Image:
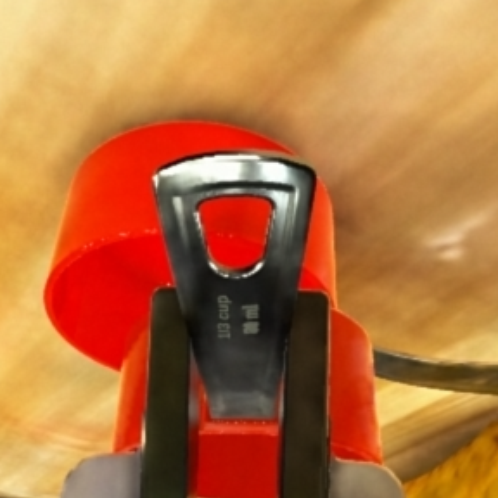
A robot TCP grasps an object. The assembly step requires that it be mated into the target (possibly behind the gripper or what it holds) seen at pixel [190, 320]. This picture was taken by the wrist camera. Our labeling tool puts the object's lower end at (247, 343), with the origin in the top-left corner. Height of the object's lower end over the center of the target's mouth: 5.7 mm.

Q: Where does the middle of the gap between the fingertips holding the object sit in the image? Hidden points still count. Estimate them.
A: (242, 318)
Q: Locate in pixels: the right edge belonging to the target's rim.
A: (328, 331)
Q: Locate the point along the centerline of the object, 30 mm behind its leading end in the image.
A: (244, 462)
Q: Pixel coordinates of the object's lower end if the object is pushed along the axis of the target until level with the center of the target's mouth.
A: (248, 324)
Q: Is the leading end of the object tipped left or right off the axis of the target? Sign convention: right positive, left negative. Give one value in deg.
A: -2
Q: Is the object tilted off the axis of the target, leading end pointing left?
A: yes
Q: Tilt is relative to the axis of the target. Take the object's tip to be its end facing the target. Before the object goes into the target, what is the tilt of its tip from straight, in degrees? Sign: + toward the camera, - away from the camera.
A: +7°
